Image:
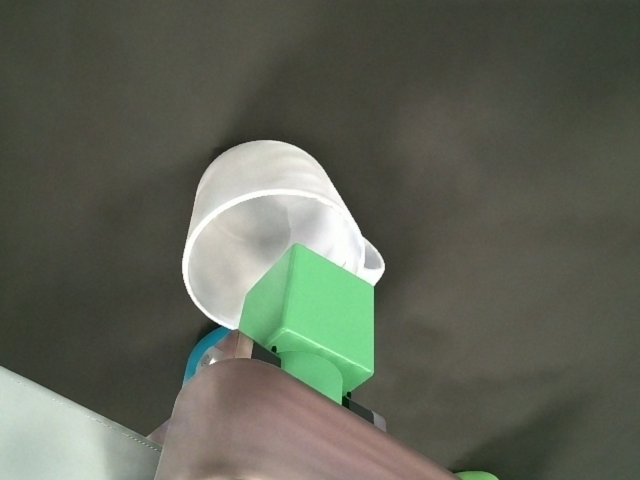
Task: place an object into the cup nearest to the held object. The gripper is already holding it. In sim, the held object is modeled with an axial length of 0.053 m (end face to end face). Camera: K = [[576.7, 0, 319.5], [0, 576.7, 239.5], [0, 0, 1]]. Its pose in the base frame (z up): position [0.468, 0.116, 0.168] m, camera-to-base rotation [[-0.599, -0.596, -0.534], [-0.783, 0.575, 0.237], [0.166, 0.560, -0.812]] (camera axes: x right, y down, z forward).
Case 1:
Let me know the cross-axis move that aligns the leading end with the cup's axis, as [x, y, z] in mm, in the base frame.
[5.7, 7.4, 0.0]
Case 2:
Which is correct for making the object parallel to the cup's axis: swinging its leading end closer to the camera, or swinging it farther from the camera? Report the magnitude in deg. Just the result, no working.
Farther, 5°
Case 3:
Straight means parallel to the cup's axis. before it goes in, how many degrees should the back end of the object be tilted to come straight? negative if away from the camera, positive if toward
+5°
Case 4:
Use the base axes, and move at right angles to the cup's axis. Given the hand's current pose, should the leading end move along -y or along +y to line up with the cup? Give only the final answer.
+y
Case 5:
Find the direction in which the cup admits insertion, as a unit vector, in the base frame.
[0.00, 0.00, -1.00]
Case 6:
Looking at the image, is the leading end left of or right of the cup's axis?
Right
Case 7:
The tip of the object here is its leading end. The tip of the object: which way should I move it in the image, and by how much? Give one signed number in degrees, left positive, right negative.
14°
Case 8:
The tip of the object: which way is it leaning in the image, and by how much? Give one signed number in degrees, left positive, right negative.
-14°
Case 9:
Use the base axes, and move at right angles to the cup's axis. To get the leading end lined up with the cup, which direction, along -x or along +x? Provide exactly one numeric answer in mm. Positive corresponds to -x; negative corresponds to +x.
-5.7
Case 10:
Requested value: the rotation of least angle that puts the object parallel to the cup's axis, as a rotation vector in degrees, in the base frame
[15, -3, 0]
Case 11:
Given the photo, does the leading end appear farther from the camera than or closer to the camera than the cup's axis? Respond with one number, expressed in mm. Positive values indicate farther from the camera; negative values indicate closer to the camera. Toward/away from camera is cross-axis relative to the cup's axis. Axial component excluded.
+1.3
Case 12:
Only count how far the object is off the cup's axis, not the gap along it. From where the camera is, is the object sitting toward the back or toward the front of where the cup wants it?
back
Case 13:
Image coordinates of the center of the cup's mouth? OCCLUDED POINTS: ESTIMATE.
[276, 267]
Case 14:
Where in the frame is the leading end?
[308, 289]
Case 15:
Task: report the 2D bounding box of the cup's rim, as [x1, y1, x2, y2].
[188, 193, 359, 330]
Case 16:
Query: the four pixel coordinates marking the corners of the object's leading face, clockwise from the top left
[295, 239], [376, 285], [320, 333], [243, 294]
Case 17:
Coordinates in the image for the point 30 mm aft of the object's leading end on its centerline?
[300, 364]
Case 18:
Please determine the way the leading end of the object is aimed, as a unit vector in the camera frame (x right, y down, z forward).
[0.07, -0.66, 0.75]
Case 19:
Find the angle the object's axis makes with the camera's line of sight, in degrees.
46°
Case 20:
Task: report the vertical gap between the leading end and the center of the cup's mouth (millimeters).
13.6 mm
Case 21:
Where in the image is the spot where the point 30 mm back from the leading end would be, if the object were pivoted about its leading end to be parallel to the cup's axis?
[324, 355]
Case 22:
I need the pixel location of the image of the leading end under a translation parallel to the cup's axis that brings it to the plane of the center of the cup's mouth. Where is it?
[303, 265]
